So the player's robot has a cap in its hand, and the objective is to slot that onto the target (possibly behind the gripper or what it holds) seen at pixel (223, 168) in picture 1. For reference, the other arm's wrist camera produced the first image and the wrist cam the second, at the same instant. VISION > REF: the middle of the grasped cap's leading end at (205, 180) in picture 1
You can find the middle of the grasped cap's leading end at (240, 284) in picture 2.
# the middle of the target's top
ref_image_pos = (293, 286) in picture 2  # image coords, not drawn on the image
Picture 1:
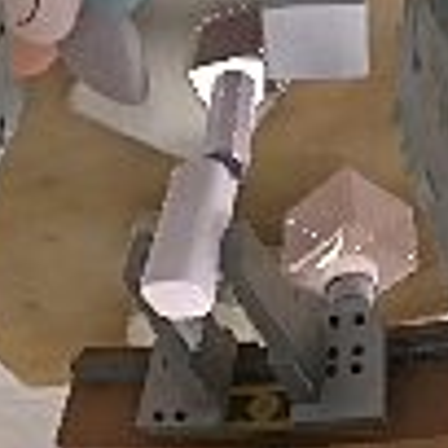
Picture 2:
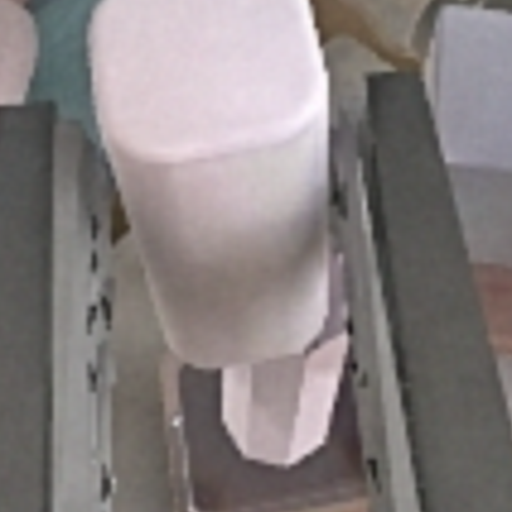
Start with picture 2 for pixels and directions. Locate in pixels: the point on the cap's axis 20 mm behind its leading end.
(227, 195)

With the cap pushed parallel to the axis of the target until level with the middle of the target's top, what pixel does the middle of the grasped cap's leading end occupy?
(240, 296)

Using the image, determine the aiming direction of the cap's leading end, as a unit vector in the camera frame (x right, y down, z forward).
[0.00, 0.61, 0.79]

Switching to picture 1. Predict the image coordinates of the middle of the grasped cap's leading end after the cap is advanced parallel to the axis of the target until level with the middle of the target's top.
(206, 173)

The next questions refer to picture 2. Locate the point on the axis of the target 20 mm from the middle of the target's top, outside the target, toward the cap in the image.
(304, 197)

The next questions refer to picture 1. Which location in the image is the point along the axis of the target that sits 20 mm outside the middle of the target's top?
(216, 218)

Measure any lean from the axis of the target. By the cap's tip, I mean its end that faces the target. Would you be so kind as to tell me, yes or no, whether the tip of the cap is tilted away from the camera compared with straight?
No

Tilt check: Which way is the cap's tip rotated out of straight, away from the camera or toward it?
The tip is rotated 2° toward the camera.

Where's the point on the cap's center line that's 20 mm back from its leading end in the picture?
(192, 231)

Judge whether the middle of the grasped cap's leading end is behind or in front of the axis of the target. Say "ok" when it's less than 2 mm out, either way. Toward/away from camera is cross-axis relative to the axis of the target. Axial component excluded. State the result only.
Behind

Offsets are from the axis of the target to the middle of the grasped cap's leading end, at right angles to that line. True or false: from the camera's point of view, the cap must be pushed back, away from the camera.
False

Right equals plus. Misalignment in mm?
-4.7 mm

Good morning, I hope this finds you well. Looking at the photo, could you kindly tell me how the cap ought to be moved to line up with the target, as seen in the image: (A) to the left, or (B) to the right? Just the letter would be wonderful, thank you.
B

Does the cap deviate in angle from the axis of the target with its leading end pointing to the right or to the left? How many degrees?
3 degrees right

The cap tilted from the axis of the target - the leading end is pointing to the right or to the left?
Right

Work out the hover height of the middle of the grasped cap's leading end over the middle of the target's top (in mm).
3.0
